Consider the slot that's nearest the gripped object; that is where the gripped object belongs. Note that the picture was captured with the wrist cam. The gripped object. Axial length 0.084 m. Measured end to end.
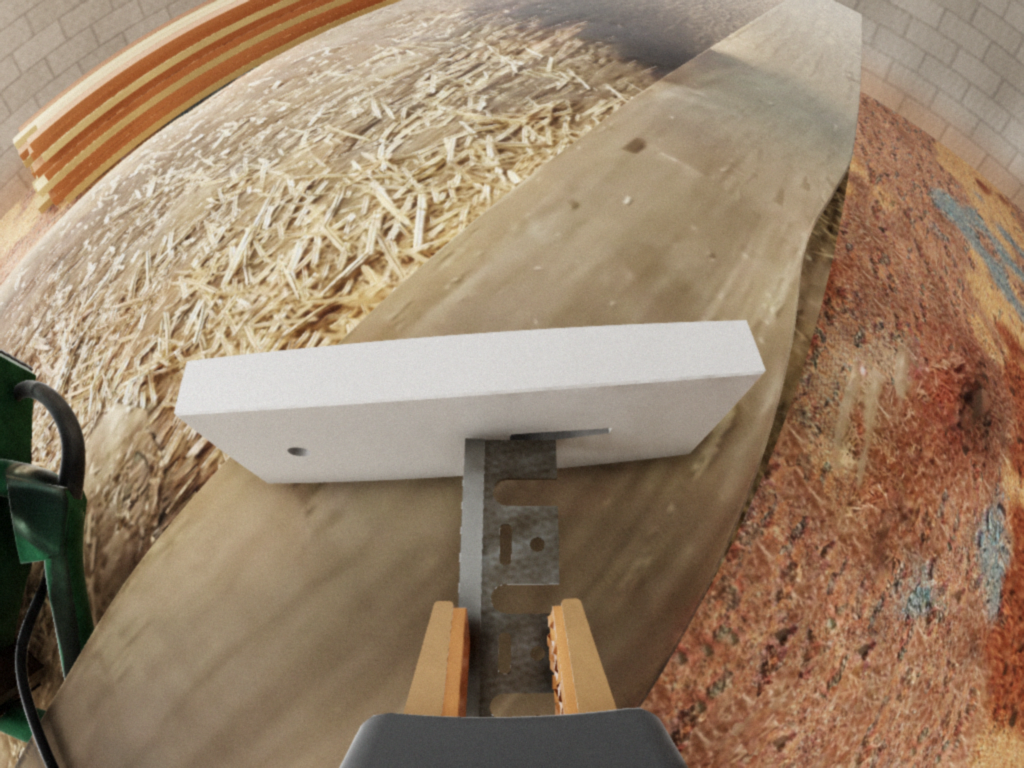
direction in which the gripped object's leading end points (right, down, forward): [0.01, -0.88, 0.48]
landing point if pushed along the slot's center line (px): [509, 432]

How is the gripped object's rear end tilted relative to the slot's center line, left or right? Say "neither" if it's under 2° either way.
left

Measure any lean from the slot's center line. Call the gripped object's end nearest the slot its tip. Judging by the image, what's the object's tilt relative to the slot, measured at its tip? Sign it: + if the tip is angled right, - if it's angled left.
5°
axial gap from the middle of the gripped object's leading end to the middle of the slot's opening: 0.26 cm

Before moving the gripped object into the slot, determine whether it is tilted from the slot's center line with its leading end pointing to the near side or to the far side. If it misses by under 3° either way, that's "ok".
ok
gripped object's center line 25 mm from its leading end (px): [509, 531]
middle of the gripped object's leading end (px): [510, 440]
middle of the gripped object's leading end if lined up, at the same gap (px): [561, 443]

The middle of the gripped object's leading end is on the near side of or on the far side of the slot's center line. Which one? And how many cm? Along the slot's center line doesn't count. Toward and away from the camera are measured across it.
0.70 cm to the near side

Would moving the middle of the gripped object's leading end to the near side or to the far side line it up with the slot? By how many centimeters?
0.70 cm to the far side
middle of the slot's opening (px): [560, 435]
